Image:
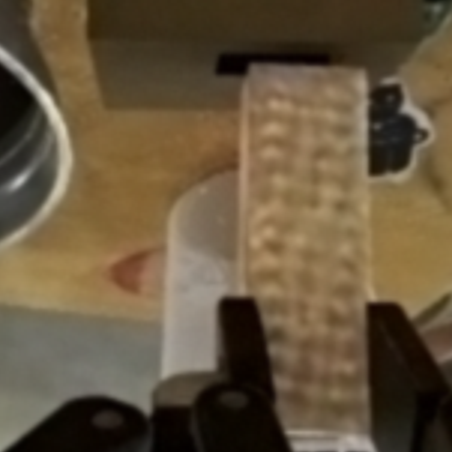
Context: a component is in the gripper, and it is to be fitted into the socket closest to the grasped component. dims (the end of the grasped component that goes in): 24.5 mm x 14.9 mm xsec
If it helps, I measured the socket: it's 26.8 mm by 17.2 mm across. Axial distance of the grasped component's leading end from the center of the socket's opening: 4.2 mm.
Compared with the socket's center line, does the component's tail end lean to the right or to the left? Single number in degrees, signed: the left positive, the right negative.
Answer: 0
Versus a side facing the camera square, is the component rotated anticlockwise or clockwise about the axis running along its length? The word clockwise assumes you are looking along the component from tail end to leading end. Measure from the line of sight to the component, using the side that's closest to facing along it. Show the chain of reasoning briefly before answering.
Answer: Across its leading end, its midline runs from (244, 77) to (357, 82)
Square to the camera, that would run from (244, 82) to (359, 77)
So it's rolled about 11° clockwise
=> Clockwise
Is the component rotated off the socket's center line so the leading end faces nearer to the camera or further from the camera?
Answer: Further
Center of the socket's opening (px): (277, 65)
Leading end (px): (301, 79)
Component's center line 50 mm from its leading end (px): (301, 308)
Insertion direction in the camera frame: [0.01, -1.00, 0.05]
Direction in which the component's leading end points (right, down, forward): [0.04, -0.97, 0.22]
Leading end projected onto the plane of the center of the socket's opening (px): (301, 60)
